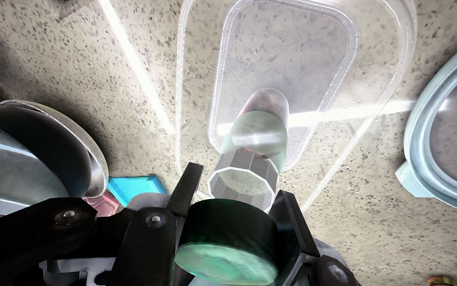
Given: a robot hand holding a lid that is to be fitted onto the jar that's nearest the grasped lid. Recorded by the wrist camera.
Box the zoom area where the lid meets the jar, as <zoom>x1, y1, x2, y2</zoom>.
<zoom>160, 96, 350, 286</zoom>
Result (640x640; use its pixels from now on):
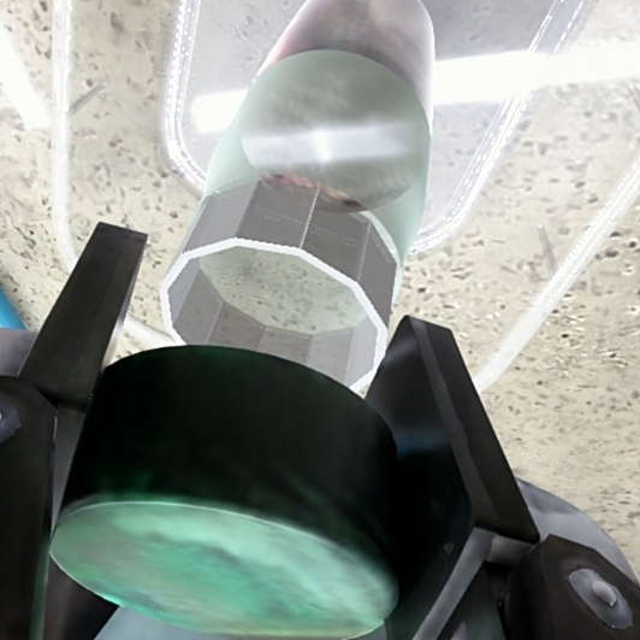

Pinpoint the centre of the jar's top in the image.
[268, 328]

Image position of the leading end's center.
[236, 437]

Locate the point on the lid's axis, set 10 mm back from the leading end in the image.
[223, 515]

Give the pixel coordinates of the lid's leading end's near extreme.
[266, 348]

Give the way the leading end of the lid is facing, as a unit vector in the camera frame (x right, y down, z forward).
[0.16, -0.64, 0.75]

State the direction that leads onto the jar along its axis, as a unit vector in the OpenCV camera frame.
[0.28, -0.56, 0.78]

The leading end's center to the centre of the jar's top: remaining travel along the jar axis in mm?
18.8 mm

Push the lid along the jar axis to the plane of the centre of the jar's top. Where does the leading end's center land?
[270, 328]

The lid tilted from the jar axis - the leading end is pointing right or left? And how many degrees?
7.9° left

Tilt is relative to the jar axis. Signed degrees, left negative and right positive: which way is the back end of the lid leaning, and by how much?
+7.9°

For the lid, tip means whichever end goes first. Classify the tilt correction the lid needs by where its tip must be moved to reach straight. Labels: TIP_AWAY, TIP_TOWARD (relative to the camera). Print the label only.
TIP_AWAY

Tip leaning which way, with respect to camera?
Toward the camera.
